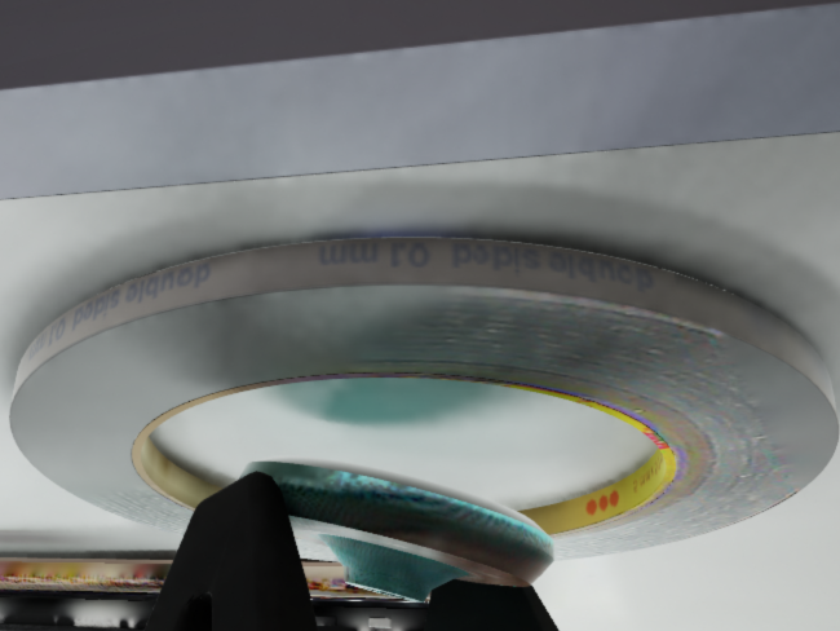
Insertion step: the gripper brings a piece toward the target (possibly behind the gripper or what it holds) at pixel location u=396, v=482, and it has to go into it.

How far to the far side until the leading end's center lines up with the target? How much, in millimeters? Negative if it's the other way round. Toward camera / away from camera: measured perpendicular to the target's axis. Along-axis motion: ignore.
+14.9
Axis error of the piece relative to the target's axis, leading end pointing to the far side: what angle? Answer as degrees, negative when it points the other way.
-9
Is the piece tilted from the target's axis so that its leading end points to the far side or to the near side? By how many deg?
9 deg to the near side
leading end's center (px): x=399, y=492
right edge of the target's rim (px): x=658, y=489
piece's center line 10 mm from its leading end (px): x=382, y=563
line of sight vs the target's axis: 72 deg
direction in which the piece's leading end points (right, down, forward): [0.25, -0.94, 0.23]
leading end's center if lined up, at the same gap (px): x=396, y=521
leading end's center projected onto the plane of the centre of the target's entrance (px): x=400, y=449
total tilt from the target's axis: 15 deg
